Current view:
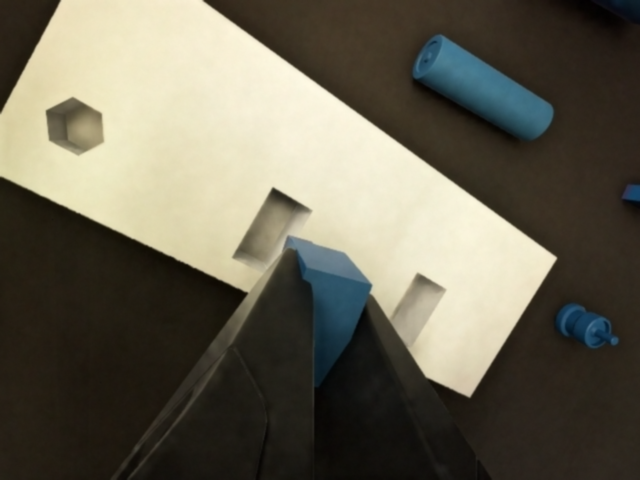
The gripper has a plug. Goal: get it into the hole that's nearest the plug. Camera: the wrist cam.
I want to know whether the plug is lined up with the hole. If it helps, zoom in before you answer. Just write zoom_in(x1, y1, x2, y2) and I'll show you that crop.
zoom_in(180, 150, 430, 400)
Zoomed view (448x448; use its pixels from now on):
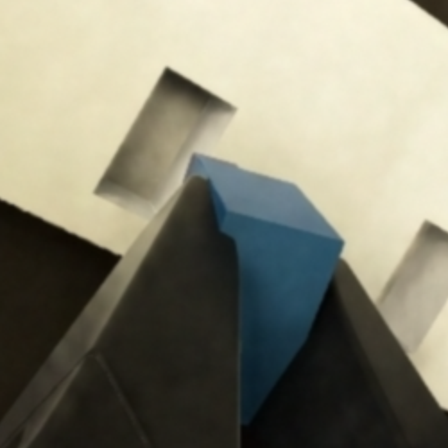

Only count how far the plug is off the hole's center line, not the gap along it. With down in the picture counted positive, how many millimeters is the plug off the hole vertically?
5 mm

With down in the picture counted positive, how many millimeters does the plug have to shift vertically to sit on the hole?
-5 mm

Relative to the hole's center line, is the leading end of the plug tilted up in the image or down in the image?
Up

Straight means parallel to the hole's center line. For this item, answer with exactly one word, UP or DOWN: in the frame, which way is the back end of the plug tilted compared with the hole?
DOWN

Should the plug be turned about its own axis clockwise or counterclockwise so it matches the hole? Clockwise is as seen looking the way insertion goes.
Clockwise

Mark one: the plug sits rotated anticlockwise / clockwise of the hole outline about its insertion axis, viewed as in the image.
anticlockwise

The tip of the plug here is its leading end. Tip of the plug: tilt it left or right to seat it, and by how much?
Left by 4°

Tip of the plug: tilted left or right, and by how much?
Right by 4°
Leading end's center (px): (201, 219)
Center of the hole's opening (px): (166, 150)
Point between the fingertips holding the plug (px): (229, 242)
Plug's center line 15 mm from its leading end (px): (224, 271)
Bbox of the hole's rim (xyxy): [92, 66, 238, 230]
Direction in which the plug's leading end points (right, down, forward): [-0.23, -0.30, 0.93]
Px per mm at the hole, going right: 6.6
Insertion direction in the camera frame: [-0.29, -0.23, 0.93]
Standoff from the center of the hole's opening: 20 mm
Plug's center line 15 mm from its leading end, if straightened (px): (233, 261)
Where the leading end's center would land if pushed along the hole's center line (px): (171, 180)
